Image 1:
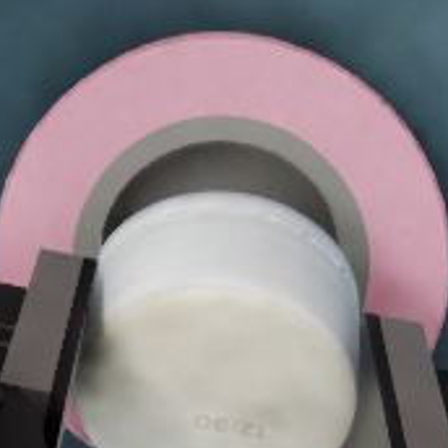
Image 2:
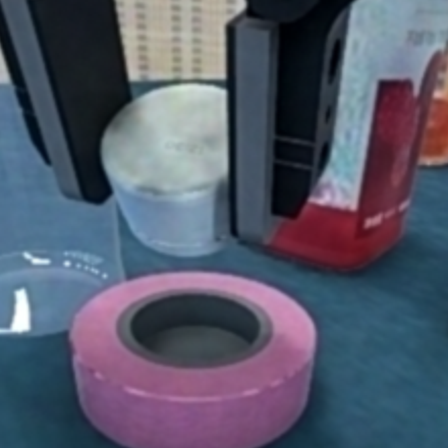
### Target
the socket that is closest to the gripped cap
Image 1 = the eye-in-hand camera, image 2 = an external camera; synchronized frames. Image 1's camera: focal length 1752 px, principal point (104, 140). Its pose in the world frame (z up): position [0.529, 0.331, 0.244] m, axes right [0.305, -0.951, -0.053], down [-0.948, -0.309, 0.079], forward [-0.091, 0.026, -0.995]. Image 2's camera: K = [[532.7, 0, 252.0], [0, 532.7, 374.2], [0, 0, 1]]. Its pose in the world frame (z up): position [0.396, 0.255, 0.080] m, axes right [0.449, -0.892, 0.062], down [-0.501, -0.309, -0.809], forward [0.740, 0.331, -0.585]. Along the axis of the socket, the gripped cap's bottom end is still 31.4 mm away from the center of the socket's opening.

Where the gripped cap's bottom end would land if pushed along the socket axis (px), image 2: (195, 322)
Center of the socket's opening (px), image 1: (220, 263)

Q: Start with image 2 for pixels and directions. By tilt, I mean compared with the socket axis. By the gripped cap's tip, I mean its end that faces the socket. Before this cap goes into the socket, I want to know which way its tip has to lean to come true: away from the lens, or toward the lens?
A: Toward the lens
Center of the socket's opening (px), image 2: (195, 323)
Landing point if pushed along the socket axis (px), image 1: (219, 260)
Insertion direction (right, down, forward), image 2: [-0.06, 0.81, 0.59]

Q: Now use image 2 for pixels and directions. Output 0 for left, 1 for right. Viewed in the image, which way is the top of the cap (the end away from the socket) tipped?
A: 0

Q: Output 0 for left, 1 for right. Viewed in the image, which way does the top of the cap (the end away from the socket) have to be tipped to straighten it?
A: 1
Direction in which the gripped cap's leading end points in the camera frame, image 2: [0.08, 0.44, 0.90]
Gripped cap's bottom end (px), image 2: (195, 200)
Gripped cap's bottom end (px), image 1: (222, 299)
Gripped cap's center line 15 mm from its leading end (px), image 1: (215, 384)
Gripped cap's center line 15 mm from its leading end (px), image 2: (182, 145)
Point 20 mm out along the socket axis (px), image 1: (222, 287)
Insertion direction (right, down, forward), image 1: [0.05, -0.08, 1.00]
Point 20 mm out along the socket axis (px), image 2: (195, 250)

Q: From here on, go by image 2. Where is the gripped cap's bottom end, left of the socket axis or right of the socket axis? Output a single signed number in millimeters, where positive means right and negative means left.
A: 0.0

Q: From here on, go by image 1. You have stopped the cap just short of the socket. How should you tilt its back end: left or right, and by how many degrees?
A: Right, 4°

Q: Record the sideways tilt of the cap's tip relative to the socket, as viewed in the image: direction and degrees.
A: Right, 4°
